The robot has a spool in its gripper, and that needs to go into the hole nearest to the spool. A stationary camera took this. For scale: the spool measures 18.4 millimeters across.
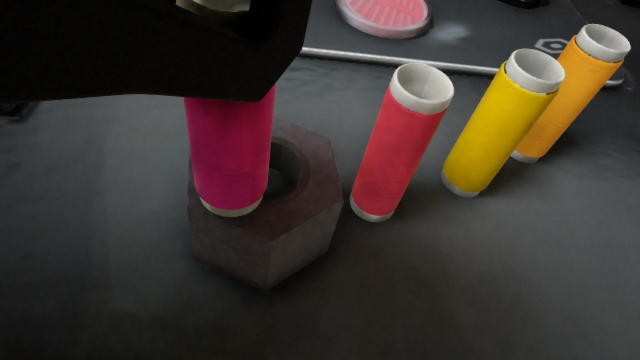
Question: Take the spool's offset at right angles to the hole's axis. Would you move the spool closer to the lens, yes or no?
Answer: No
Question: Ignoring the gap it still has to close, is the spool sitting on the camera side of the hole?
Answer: Yes
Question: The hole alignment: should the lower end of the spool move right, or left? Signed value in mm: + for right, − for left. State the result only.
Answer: 9
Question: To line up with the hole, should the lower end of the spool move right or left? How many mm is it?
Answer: 9 mm right
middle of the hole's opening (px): (265,168)
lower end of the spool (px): (231,191)
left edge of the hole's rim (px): (227,166)
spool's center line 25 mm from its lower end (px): (230,125)
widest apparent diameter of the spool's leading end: 64 px
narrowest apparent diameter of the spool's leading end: 50 px
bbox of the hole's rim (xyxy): [227, 141, 302, 198]
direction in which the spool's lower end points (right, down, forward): [-0.15, 0.61, 0.77]
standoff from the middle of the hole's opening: 1 mm
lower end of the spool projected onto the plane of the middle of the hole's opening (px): (231,193)
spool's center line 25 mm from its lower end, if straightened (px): (231,125)
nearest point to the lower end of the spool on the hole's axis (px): (265,166)
